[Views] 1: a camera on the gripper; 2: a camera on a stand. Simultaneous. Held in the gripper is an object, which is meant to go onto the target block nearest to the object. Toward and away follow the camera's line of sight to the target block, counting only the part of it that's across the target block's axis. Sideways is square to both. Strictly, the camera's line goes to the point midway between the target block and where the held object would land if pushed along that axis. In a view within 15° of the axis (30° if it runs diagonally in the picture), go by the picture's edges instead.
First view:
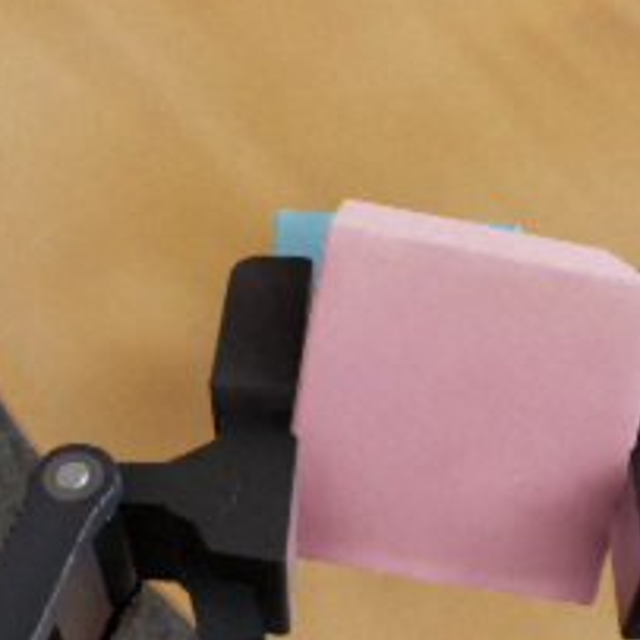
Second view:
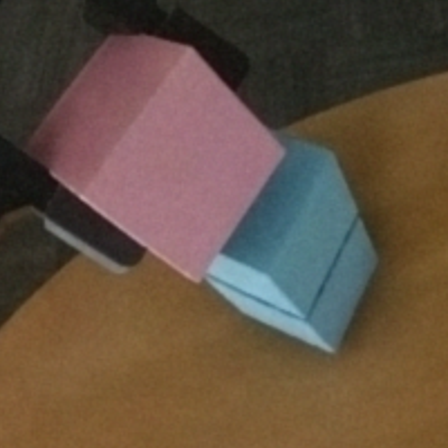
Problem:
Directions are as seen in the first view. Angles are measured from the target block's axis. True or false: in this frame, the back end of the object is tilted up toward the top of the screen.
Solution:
False

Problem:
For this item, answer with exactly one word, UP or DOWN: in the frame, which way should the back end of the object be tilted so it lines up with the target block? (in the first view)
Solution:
UP

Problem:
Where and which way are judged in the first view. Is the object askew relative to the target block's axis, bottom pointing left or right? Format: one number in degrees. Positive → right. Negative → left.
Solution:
0

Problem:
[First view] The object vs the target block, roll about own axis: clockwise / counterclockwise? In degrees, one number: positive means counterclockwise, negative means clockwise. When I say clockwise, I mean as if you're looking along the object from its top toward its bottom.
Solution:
-7

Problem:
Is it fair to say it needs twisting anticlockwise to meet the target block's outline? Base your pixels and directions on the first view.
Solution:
Yes

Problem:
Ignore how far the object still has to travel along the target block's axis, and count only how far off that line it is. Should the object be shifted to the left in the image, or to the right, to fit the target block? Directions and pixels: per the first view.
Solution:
It should be shifted to the left.

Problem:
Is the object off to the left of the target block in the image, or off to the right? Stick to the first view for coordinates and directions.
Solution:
It's off to the right.

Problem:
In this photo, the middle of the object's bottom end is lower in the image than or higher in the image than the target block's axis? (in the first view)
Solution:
lower

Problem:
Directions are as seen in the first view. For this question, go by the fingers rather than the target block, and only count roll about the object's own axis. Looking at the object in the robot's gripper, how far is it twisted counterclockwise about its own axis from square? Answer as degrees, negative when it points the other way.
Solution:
-8
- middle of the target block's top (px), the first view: (389, 338)
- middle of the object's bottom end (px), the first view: (450, 355)
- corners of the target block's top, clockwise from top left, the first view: (273, 207), (521, 221), (511, 474), (253, 459)
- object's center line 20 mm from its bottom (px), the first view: (460, 398)
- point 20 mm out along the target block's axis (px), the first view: (390, 306)
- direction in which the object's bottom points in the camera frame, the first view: [-0.04, -0.19, 0.98]
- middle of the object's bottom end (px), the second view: (200, 193)
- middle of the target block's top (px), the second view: (239, 185)
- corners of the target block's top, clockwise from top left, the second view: (219, 106), (334, 149), (266, 277), (149, 220)
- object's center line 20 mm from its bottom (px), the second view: (134, 134)
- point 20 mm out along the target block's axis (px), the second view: (206, 136)
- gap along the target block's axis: 7.2 mm
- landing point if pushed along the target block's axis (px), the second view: (213, 209)
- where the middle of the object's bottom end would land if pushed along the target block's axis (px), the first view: (446, 364)
